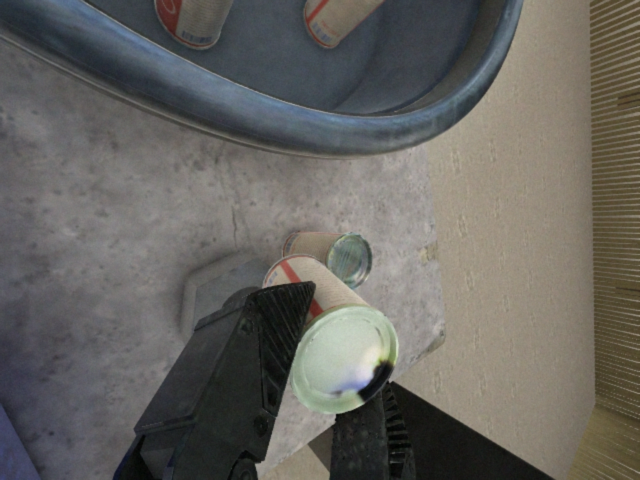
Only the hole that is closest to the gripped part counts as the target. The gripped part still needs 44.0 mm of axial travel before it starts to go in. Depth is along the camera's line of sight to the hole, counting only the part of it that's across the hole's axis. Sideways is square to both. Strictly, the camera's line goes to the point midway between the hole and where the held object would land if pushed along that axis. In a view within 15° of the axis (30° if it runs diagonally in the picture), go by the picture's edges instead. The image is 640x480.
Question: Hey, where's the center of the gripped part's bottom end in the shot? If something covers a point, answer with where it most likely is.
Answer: (297, 287)
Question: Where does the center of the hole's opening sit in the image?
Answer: (250, 318)
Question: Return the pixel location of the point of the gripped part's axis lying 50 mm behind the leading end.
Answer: (319, 319)
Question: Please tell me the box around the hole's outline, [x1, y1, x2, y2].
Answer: [217, 286, 279, 350]
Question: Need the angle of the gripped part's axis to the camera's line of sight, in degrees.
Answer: 25.7 degrees
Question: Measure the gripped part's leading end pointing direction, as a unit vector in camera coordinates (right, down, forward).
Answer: [-0.32, -0.20, 0.93]
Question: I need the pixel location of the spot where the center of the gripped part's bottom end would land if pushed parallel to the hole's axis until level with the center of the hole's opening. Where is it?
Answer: (272, 277)
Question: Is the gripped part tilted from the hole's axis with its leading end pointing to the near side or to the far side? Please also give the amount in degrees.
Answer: Far side, 7.3 degrees
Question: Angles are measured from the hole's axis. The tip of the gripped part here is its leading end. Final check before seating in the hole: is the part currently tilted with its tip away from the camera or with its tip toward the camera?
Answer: It is tilted with its tip 7.3° away from the camera.
